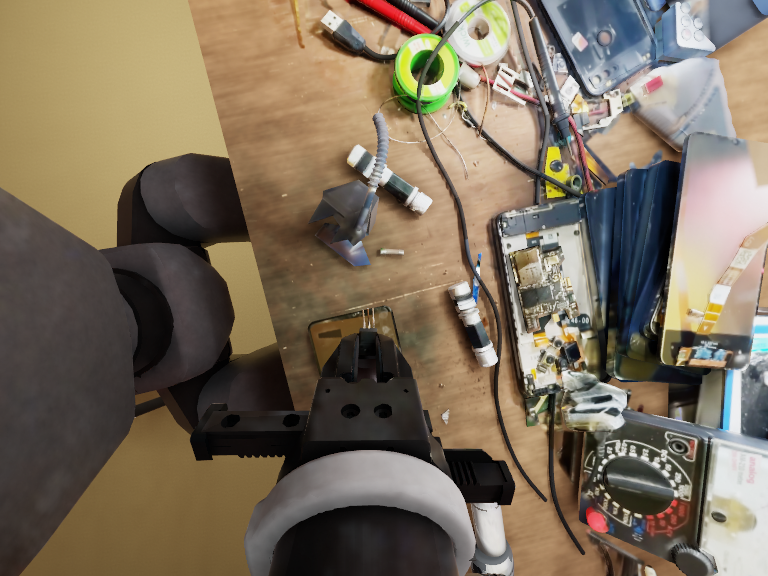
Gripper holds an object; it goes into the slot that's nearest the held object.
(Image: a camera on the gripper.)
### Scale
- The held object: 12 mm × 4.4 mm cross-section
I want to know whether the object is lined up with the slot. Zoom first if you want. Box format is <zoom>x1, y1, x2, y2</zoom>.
<zoom>300, 280, 400, 380</zoom>
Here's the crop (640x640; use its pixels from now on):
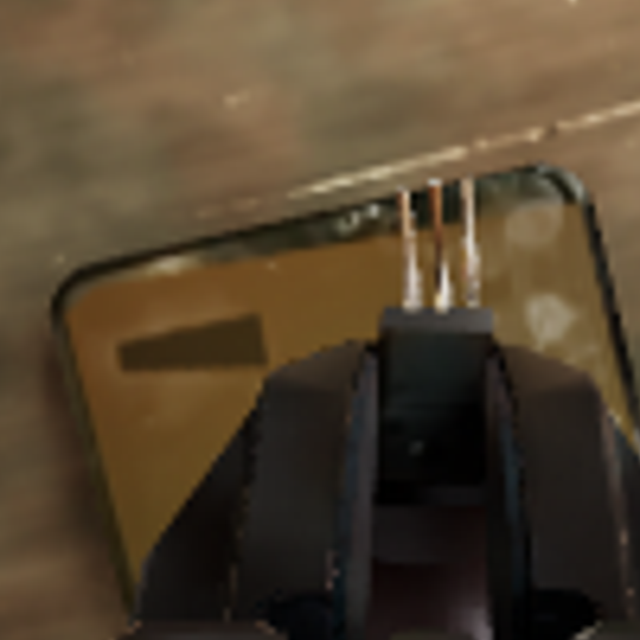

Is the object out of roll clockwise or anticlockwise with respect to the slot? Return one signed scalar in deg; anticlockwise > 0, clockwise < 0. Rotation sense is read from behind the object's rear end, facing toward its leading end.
0

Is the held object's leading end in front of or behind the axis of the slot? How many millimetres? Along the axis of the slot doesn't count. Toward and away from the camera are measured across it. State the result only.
1.6 mm behind

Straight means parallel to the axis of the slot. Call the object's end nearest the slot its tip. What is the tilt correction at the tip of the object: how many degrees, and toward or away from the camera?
3° away from the camera

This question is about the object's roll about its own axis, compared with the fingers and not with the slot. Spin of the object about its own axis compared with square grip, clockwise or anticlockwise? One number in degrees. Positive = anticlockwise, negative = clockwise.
0

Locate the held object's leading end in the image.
(424, 471)

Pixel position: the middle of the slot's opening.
(425, 490)

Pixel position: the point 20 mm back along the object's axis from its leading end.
(431, 291)

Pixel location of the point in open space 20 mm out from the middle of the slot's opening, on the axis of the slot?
(426, 316)

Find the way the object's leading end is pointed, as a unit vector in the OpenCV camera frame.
[-0.05, 0.93, 0.35]

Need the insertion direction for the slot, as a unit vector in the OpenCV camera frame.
[-0.03, 0.91, 0.40]

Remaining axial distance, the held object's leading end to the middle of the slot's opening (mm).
1.2 mm

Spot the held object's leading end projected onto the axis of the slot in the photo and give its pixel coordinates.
(425, 480)

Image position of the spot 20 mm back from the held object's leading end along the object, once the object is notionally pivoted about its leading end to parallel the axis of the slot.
(425, 296)
